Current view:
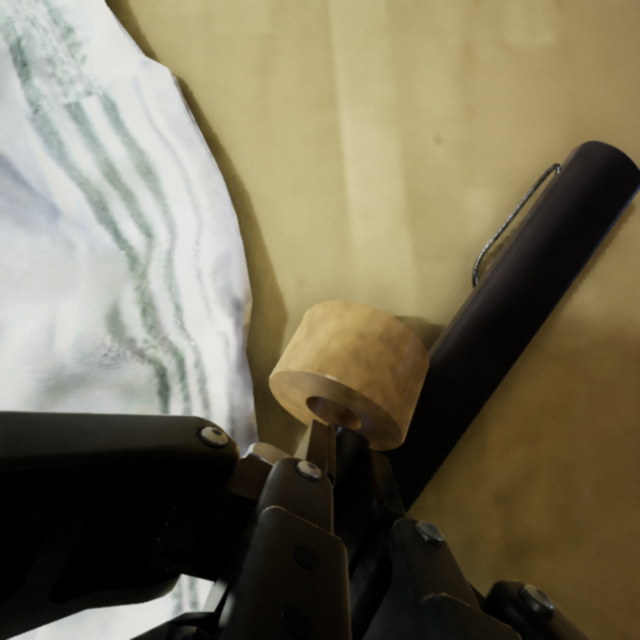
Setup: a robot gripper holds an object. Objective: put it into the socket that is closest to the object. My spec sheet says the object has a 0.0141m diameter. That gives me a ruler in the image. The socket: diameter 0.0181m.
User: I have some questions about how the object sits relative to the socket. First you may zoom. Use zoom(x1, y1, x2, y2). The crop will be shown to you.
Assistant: zoom(290, 390, 430, 530)
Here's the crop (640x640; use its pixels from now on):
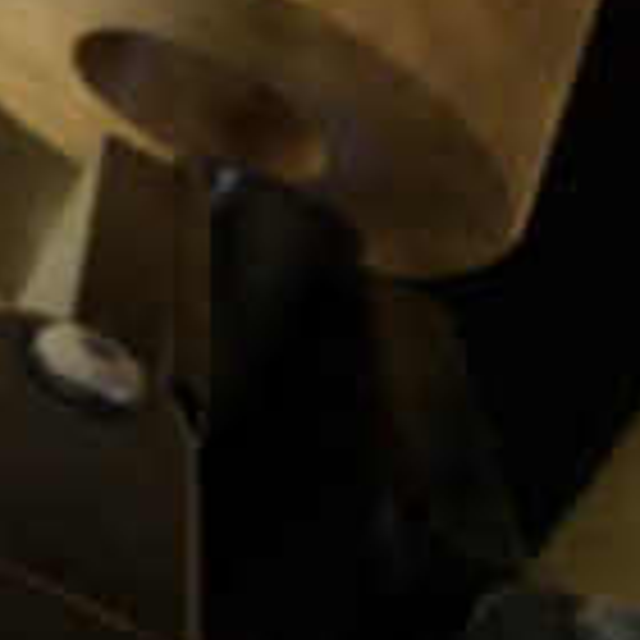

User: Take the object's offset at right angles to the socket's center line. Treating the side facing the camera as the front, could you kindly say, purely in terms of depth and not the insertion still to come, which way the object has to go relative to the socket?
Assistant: Toward the front
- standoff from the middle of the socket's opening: 1.9 mm
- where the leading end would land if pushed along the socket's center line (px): (287, 166)
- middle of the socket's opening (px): (196, 107)

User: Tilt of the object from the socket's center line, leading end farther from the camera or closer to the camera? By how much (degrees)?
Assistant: closer, 7 degrees
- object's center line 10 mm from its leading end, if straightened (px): (217, 333)
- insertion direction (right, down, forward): [0.41, -0.74, 0.53]
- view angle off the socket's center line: 69 degrees

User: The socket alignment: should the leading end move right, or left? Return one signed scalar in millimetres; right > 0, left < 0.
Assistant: -7.0

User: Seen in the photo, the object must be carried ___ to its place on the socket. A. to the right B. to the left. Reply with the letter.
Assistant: B
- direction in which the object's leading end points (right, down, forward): [0.41, -0.80, 0.43]
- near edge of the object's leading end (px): (290, 168)
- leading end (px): (276, 191)
